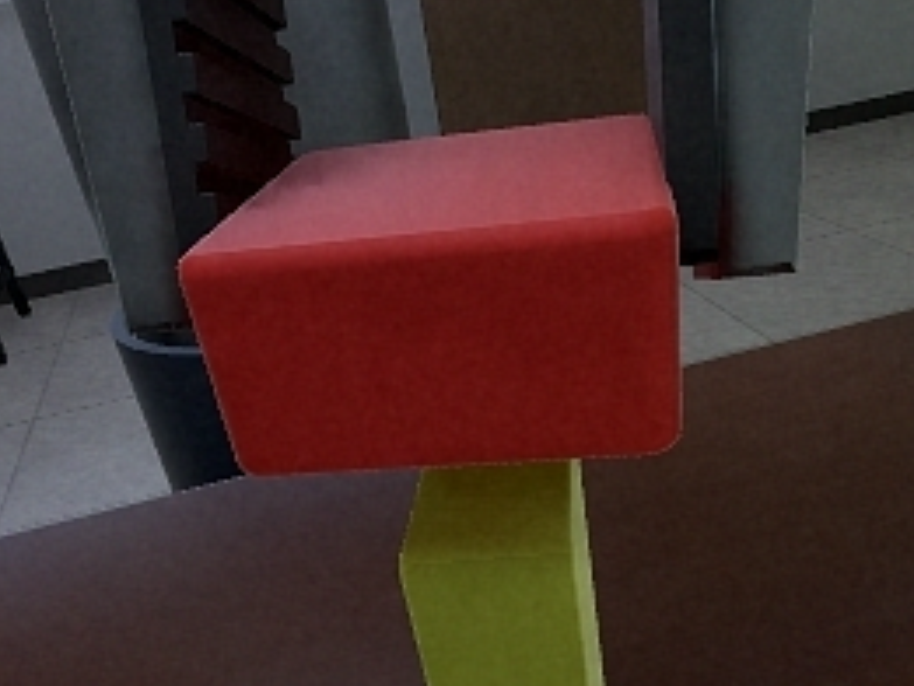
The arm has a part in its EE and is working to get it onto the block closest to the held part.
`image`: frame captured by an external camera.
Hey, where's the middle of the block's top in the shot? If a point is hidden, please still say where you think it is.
(494, 458)

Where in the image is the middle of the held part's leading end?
(476, 375)

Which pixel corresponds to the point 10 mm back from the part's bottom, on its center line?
(457, 248)

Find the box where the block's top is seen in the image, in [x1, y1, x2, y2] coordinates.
[392, 381, 573, 559]

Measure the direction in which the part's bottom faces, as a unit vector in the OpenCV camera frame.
[0.13, 0.83, 0.54]

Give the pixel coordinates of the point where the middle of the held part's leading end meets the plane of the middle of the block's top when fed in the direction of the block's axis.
(492, 478)

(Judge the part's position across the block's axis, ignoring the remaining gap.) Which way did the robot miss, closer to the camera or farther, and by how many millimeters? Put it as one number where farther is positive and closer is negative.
-3.3 mm

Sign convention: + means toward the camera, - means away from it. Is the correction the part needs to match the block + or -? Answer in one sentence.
The correction is -.

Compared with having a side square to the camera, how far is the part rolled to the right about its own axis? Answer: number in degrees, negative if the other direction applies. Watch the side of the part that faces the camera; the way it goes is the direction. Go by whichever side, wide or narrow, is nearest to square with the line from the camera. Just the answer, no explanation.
-10

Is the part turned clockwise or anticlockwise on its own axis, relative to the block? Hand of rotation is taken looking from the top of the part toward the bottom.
Clockwise

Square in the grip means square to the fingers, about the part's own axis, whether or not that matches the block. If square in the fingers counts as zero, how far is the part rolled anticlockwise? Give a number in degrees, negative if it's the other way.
-1

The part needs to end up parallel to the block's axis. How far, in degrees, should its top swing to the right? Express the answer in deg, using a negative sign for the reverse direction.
-1
